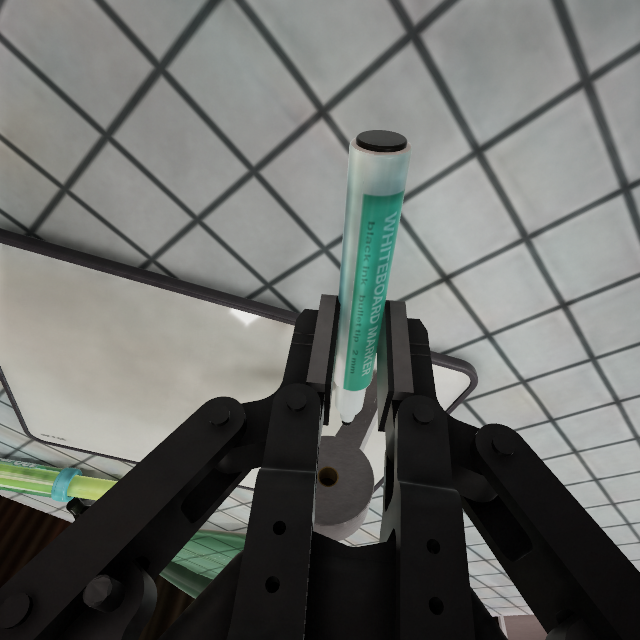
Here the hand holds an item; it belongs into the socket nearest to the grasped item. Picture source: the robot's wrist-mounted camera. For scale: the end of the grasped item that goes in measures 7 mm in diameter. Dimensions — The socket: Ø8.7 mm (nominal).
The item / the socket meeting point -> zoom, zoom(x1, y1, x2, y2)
zoom(280, 380, 430, 530)
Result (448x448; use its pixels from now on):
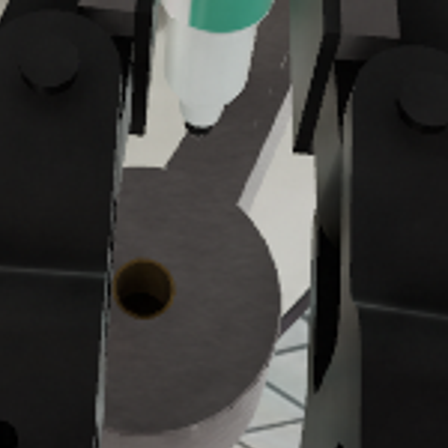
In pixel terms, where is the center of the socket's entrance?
(143, 288)
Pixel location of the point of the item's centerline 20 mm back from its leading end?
(207, 55)
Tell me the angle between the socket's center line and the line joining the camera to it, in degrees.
25
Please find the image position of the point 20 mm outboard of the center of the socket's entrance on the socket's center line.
(149, 224)
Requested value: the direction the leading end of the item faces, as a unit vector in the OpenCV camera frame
[-0.02, 0.73, 0.68]
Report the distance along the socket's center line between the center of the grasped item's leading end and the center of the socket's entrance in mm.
22.1 mm
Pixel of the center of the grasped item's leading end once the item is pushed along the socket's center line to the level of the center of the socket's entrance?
(187, 208)
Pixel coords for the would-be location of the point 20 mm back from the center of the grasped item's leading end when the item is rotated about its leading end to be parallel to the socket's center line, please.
(207, 55)
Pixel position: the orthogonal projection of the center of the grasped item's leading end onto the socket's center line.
(150, 216)
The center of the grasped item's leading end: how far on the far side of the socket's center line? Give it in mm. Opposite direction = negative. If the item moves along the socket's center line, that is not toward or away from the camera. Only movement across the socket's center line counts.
14.4
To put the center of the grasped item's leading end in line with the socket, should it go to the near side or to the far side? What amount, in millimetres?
14.4 mm to the near side
